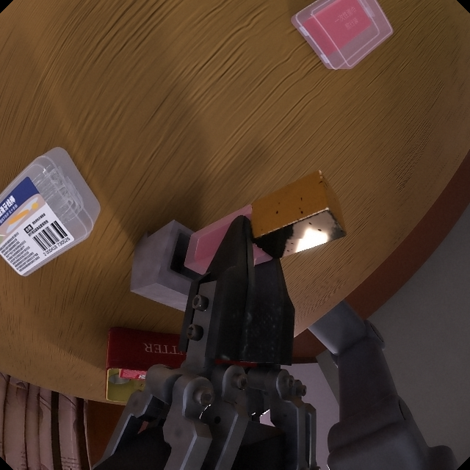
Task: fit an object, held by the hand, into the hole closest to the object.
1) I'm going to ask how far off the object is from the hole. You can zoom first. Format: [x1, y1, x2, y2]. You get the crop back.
[80, 170, 280, 370]
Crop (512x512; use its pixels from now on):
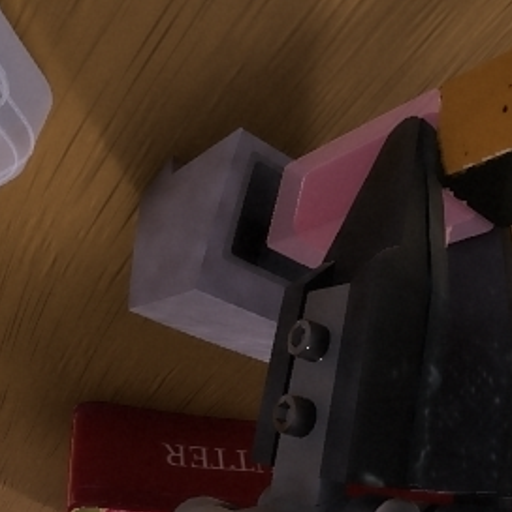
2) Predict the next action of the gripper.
It's lined up and straight, so push it straight in.
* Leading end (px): [307, 222]
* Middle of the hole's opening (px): [283, 225]
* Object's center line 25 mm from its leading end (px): [386, 191]
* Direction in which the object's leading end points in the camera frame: [-0.73, 0.32, 0.61]
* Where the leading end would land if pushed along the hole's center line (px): [283, 231]
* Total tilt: 1 degree
